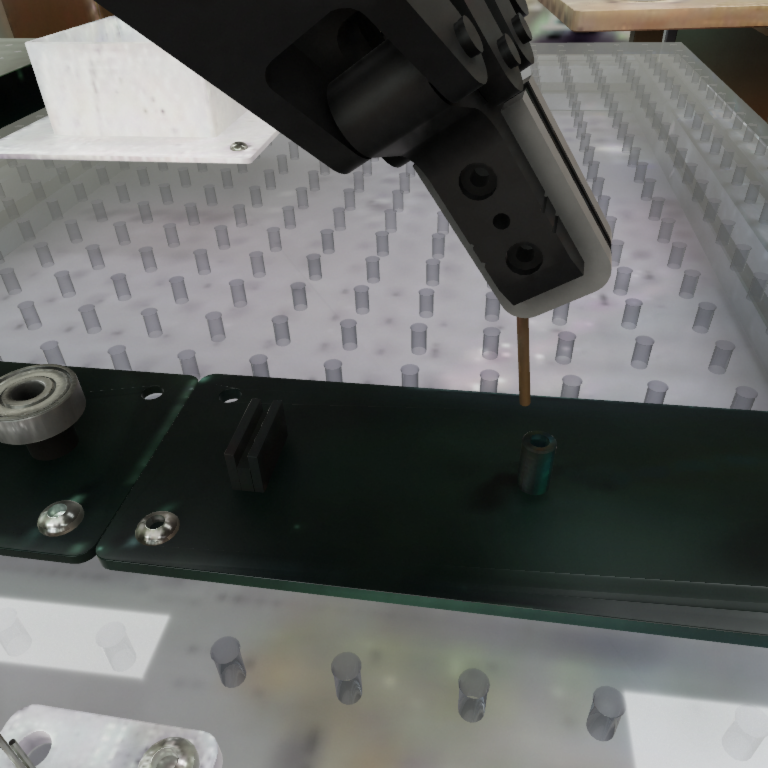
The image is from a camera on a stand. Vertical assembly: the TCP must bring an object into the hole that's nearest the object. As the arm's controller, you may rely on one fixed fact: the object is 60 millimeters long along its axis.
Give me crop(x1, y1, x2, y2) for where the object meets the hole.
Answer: crop(420, 300, 620, 500)
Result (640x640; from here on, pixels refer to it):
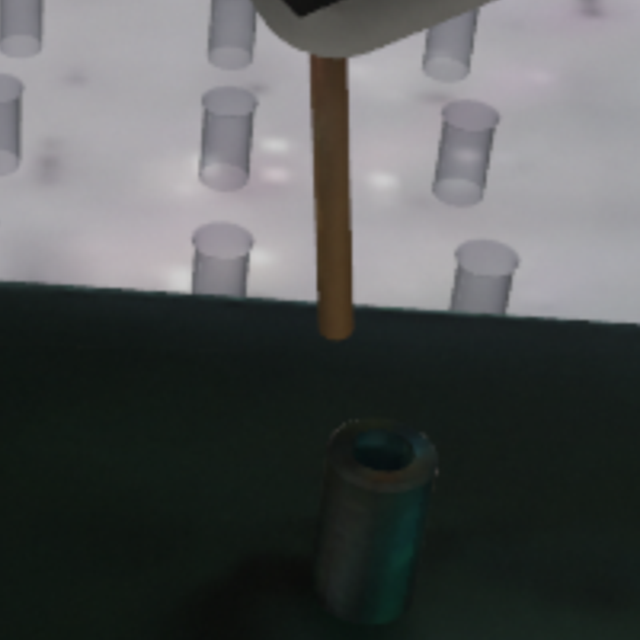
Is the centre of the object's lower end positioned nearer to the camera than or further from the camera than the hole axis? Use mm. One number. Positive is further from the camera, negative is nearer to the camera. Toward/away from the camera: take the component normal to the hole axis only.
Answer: 4.4
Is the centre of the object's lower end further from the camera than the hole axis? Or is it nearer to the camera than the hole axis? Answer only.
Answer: further
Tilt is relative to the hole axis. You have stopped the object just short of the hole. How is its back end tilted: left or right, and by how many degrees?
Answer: Left, 7°
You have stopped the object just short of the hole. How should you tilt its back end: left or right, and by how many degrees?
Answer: Right, 7°
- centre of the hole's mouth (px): (382,450)
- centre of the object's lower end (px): (336,331)
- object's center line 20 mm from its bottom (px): (329,97)
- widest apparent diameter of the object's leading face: 35 px
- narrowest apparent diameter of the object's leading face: 21 px
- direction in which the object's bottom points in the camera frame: [0.15, 0.80, 0.58]
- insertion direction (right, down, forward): [0.03, 0.80, 0.60]
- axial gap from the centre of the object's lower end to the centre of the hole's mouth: 6.8 mm
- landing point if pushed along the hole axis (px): (327,402)
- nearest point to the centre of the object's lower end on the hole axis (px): (393,378)
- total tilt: 7 degrees
